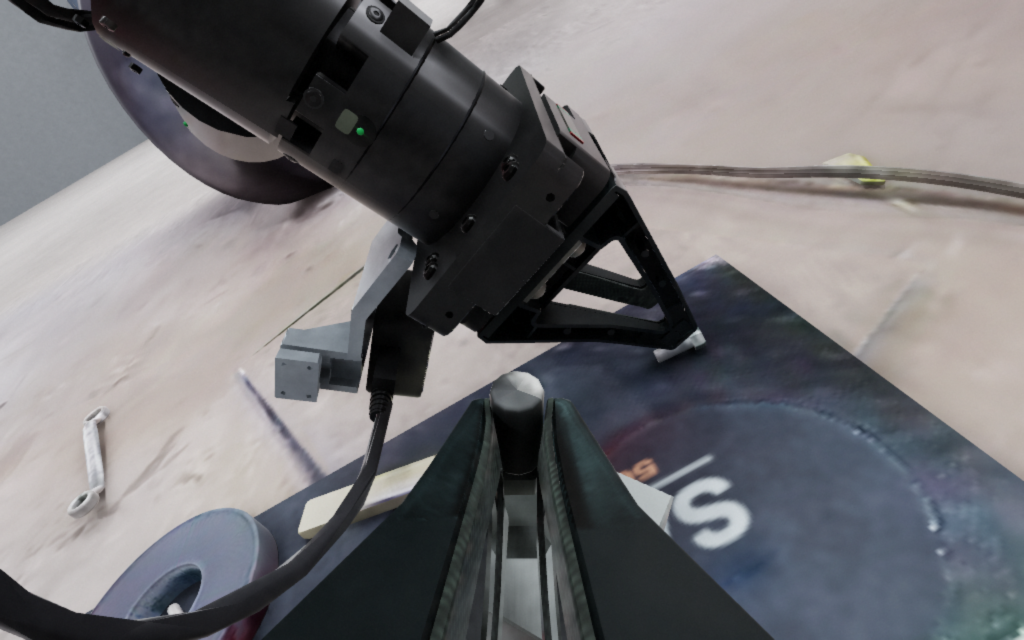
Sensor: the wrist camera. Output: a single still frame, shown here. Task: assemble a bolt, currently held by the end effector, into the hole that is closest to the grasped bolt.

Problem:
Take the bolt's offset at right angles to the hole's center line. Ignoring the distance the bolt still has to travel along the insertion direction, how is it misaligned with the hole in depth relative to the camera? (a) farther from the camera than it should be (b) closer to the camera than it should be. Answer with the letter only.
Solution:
a

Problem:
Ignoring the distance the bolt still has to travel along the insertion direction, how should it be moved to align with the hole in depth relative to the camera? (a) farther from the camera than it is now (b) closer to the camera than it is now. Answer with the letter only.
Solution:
b

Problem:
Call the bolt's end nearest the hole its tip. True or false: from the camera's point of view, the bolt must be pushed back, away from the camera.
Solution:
False
